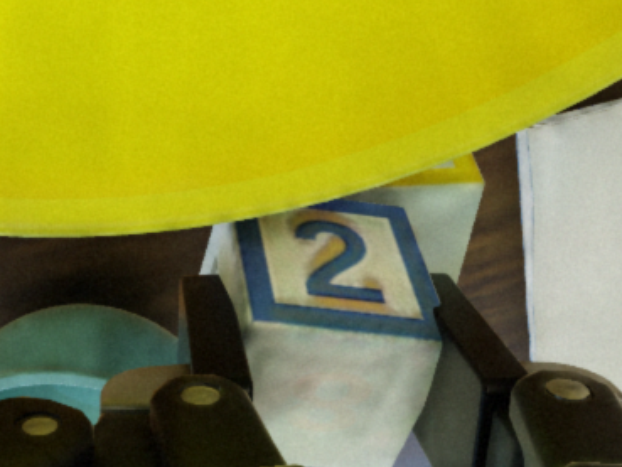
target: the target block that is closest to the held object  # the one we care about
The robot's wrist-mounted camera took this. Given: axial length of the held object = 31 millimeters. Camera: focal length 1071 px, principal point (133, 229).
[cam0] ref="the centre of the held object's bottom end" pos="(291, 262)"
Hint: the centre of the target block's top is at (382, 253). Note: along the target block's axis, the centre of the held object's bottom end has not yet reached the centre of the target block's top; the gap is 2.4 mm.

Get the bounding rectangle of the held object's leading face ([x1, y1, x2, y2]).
[185, 180, 407, 334]
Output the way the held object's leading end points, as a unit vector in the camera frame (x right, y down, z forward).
[-0.03, -0.65, 0.76]
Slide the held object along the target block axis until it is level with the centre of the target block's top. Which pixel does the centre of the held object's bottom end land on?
(289, 252)
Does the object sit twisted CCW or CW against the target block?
It sits twisted 11° CW.
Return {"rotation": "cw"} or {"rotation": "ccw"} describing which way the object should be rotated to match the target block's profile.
{"rotation": "ccw"}
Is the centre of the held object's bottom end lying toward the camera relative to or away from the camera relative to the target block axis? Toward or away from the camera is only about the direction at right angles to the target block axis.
Toward
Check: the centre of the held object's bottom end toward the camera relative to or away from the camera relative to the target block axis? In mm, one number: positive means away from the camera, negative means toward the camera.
-5.5
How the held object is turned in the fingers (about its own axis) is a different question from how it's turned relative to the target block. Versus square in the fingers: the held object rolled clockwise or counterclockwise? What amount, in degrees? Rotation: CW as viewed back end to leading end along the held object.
Clockwise, 9 degrees
